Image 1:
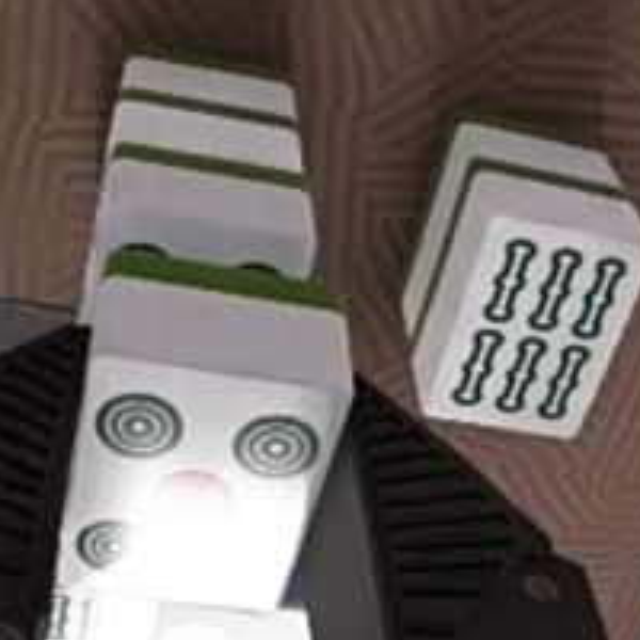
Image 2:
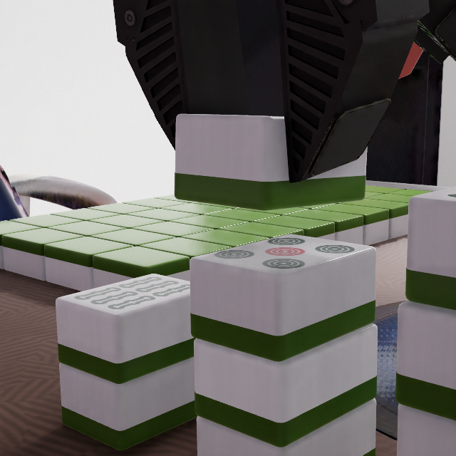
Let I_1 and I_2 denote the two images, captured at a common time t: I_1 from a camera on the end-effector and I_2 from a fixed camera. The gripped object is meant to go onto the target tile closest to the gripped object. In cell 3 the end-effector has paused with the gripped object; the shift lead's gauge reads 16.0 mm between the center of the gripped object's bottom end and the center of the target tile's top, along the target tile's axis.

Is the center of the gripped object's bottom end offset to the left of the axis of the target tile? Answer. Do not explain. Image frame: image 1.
no

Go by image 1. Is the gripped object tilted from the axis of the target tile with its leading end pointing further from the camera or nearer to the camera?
nearer

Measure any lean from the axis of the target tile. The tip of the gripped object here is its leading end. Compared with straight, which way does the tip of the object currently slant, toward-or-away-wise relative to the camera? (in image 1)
Toward the camera

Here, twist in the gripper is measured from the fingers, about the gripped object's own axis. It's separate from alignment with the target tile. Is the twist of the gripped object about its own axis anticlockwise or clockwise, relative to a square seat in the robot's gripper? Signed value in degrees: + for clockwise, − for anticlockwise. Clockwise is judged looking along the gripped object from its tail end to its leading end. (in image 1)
-1

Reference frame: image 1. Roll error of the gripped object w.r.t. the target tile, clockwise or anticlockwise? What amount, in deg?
0°

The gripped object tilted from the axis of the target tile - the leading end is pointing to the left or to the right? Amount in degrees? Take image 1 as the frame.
1° right

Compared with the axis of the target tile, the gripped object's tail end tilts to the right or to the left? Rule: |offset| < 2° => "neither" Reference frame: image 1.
neither

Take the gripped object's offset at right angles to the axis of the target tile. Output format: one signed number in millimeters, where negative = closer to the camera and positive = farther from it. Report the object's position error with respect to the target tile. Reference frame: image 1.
-3
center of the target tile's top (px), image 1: (183, 345)
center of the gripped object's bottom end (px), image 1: (199, 388)
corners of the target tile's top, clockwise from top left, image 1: (100, 201), (320, 240), (255, 469), (63, 438)
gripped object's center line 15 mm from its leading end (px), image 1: (195, 453)
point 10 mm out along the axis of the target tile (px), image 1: (181, 380)
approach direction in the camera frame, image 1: [0.04, -0.60, 0.80]
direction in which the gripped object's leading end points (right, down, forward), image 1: [0.05, -0.65, 0.76]
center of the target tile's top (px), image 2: (285, 251)
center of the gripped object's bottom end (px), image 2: (271, 200)
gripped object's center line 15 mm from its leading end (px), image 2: (273, 150)
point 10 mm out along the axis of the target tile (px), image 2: (284, 219)
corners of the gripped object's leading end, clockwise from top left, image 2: (170, 199), (277, 190), (367, 200), (264, 212)
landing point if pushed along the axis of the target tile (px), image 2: (272, 252)
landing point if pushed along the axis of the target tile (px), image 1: (201, 332)

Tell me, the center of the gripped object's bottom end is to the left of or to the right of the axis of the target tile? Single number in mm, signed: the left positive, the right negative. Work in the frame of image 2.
4

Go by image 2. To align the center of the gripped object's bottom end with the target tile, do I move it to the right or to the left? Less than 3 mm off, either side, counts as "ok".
right

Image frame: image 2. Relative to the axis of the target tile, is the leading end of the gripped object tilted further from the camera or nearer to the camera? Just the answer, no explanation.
nearer

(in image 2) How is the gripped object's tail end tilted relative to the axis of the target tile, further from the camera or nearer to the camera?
further
